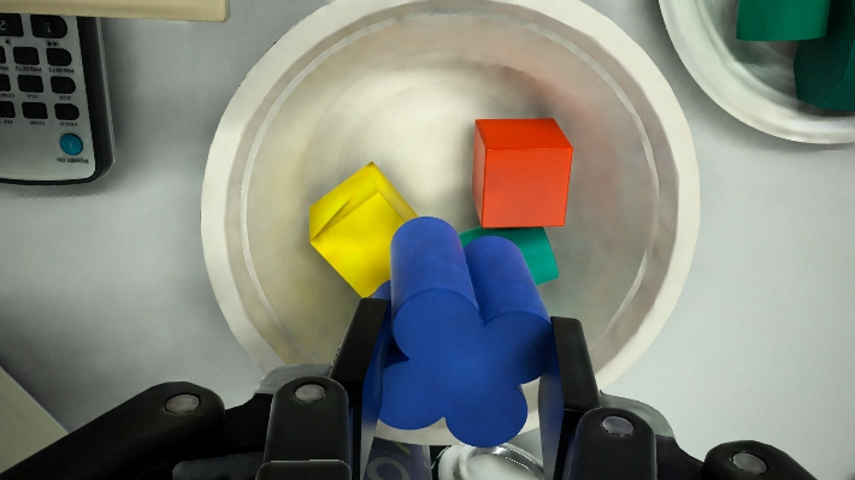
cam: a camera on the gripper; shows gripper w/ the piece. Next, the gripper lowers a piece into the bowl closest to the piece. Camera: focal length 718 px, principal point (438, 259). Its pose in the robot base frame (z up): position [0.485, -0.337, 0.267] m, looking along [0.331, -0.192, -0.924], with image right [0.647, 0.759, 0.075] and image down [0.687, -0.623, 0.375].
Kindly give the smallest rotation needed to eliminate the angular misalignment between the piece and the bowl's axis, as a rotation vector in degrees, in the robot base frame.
[-2, -2, 0]
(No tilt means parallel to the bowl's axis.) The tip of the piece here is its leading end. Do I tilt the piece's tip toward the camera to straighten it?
No.
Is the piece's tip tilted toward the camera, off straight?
Yes.
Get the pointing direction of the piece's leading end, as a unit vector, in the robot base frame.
[-0.03, 0.04, -1.00]
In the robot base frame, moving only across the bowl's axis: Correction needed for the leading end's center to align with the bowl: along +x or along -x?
+x
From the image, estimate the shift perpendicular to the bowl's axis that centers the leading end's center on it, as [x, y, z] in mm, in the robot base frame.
[2.9, 4.9, 0.0]
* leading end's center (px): (446, 287)
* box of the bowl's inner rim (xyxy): [224, 1, 677, 426]
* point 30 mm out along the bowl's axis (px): (466, 276)
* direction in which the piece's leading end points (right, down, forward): [-0.07, -0.42, 0.91]
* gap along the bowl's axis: 34.2 mm
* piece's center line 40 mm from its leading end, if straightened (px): (462, 363)
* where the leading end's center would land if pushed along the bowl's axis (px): (437, 241)
